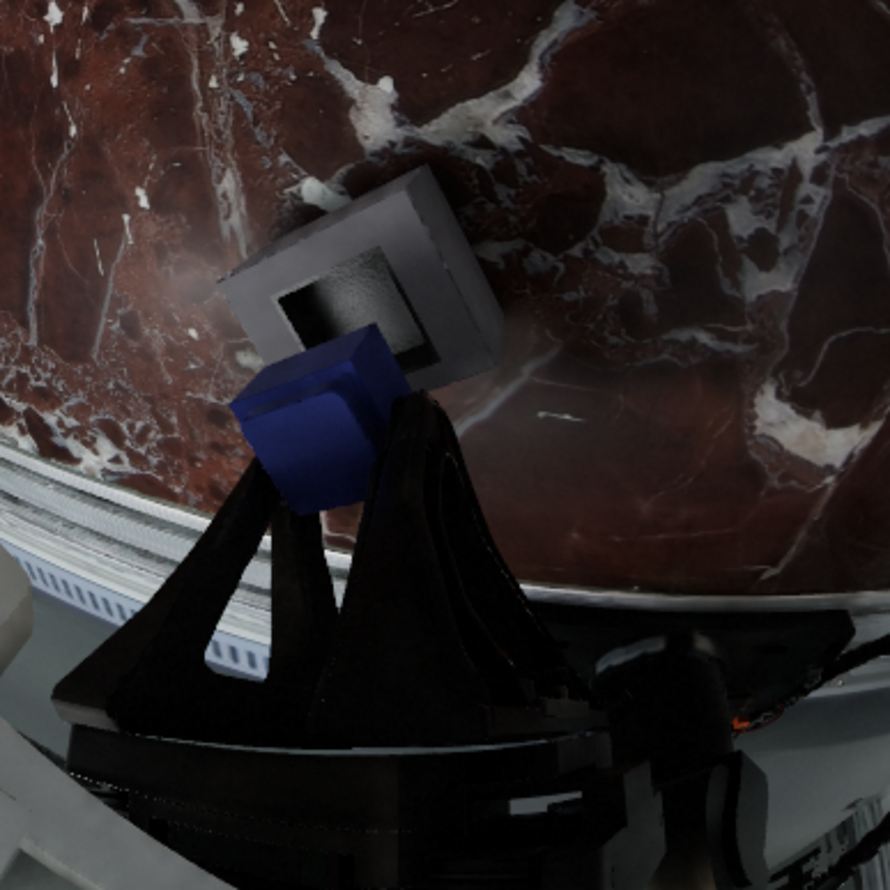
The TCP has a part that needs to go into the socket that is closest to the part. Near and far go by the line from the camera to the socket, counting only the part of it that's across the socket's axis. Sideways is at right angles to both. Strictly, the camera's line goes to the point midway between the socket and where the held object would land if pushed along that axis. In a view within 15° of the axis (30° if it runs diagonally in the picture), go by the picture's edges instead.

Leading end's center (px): (349, 402)
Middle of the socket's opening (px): (354, 328)
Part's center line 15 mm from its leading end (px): (328, 435)
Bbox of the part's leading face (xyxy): [263, 321, 438, 470]
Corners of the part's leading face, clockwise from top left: (263, 366), (375, 321), (438, 437), (326, 470)
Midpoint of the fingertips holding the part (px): (354, 434)
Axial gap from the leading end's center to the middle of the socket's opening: 28 mm
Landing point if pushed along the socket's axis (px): (376, 350)
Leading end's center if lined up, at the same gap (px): (322, 377)
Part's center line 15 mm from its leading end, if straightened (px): (330, 437)
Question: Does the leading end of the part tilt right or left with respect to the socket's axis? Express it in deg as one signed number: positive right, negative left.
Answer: 2
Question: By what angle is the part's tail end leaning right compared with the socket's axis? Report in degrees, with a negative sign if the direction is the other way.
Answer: -2
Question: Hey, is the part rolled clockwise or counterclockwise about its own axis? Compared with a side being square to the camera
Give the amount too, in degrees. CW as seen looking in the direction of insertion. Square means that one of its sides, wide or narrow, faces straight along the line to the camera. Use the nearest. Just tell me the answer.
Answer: 35° clockwise
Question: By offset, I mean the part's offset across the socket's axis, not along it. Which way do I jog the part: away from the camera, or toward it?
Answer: toward
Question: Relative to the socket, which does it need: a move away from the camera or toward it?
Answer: toward
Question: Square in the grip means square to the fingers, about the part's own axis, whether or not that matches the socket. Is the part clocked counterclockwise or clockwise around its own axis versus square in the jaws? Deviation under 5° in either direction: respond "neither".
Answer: neither
